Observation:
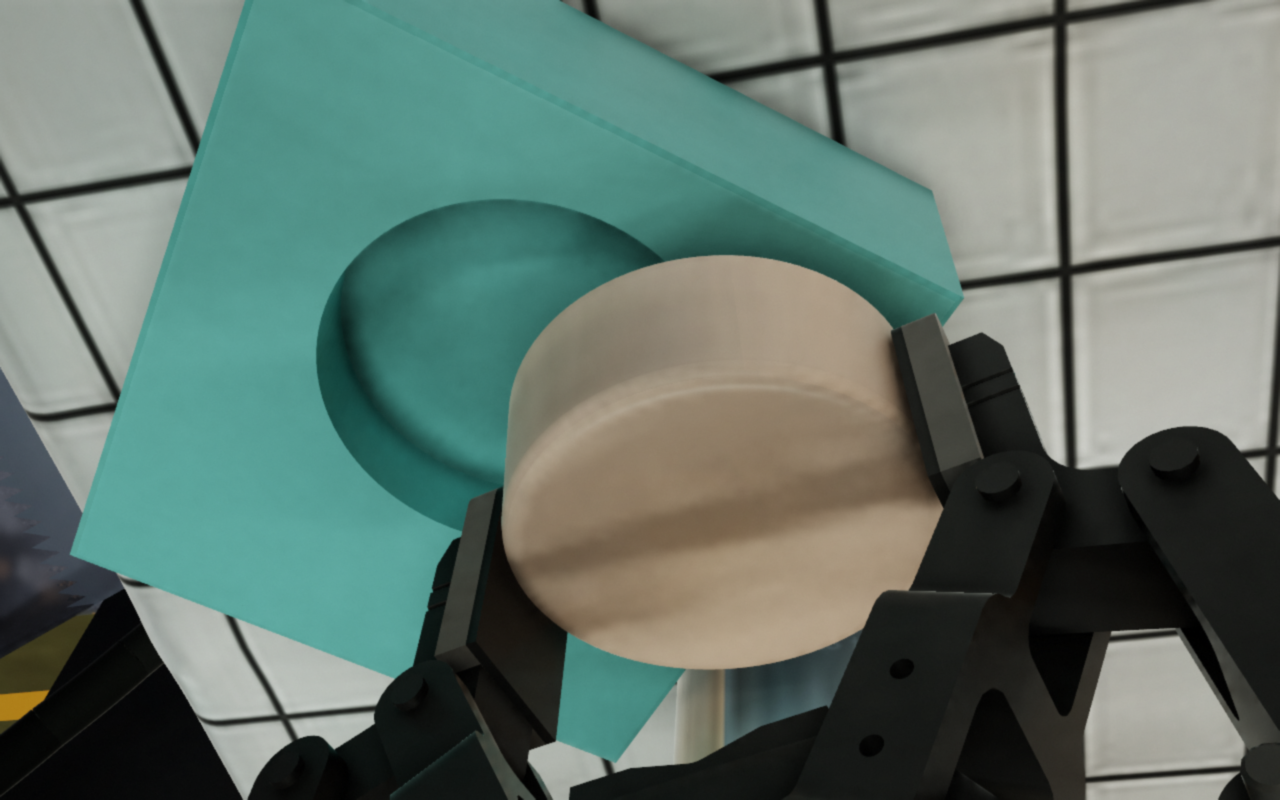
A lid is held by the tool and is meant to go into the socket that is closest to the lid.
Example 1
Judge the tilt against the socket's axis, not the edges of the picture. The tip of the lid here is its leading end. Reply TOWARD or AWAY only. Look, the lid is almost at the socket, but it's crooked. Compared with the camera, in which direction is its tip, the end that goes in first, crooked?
TOWARD
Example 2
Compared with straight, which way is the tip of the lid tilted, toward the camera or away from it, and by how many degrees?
Toward the camera, 7.5°
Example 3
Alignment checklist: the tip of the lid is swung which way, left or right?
left
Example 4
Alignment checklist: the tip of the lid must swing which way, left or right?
right
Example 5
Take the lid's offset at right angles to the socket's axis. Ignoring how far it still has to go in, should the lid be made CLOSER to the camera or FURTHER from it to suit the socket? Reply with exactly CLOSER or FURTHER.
FURTHER
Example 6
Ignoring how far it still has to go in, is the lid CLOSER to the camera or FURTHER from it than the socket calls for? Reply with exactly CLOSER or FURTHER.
CLOSER
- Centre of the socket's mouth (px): [519, 387]
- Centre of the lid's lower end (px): [711, 418]
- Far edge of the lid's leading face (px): [680, 551]
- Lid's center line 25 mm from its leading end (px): [724, 537]
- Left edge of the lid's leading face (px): [509, 404]
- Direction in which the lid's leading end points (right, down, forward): [-0.03, -0.67, 0.74]
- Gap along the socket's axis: 7.6 mm
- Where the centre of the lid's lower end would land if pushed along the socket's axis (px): [712, 391]
